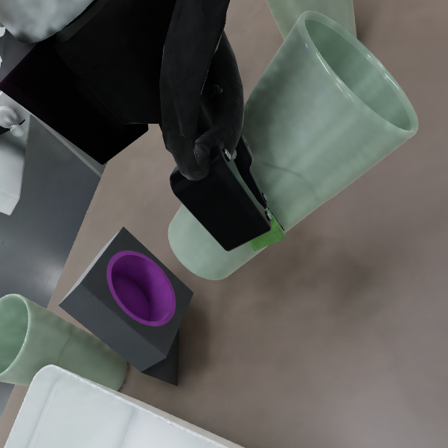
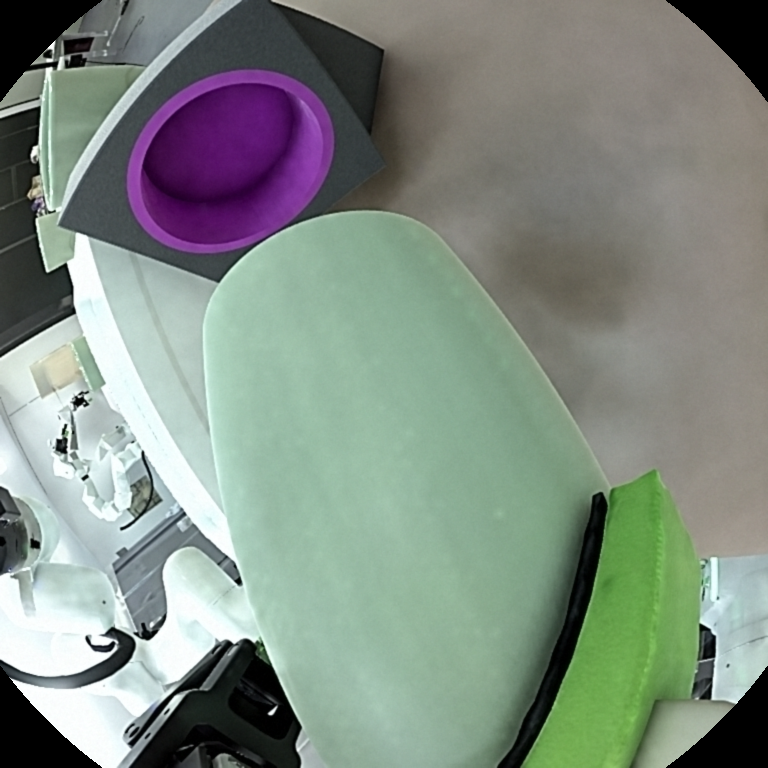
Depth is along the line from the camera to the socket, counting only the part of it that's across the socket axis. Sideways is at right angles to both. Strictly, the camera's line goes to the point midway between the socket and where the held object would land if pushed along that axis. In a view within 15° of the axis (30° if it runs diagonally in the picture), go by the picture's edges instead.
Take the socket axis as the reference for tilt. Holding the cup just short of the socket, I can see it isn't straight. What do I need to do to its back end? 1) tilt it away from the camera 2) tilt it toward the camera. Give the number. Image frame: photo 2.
1
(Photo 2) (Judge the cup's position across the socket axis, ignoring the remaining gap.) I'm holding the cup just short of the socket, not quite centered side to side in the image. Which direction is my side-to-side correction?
Leftward.
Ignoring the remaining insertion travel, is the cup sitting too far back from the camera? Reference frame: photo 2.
Yes.
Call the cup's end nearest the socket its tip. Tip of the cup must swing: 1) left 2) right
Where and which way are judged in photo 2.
1
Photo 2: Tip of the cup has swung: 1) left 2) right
2
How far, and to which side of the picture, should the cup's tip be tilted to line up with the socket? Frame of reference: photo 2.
7° to the left
